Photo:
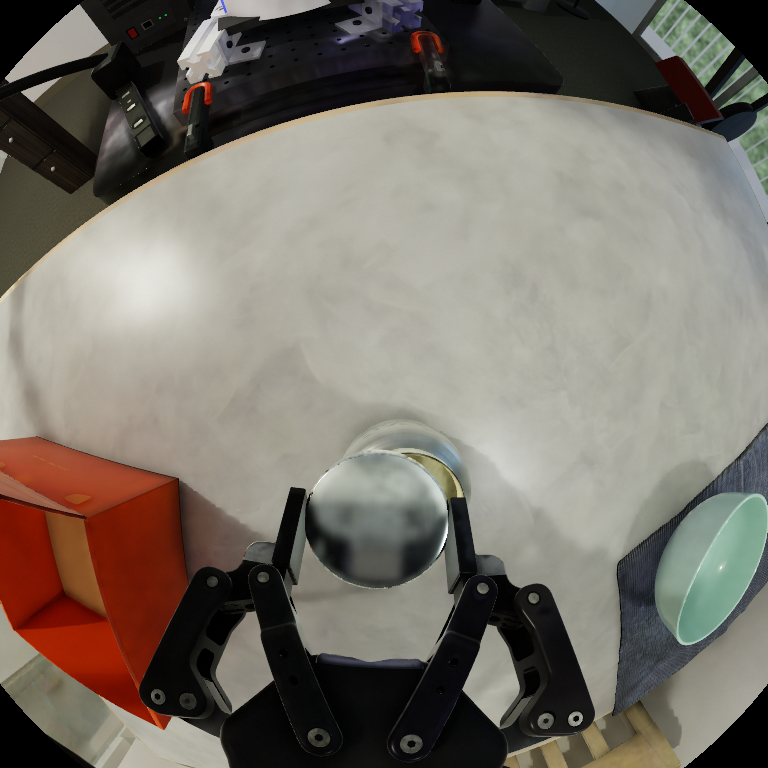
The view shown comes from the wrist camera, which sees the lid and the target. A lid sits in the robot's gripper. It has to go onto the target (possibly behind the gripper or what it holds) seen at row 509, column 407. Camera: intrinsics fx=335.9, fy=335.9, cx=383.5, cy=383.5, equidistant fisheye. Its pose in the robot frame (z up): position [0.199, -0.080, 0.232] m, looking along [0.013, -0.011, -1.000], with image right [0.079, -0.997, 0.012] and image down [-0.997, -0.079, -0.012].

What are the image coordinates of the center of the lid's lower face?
(377, 517)

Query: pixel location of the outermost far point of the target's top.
(411, 560)

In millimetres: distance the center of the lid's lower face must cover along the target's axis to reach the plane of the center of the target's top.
11.2 mm

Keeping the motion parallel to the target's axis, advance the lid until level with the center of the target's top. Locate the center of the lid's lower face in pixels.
(377, 508)

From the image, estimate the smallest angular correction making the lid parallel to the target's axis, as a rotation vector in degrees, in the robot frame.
[1, -7, 0]

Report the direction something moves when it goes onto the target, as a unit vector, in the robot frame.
[0.00, 0.00, -1.00]

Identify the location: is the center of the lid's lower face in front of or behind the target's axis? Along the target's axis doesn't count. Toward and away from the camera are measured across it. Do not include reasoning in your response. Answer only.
In front

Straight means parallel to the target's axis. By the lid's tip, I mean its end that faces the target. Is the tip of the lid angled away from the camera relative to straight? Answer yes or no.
yes

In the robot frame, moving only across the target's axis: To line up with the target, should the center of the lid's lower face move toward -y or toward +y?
-y
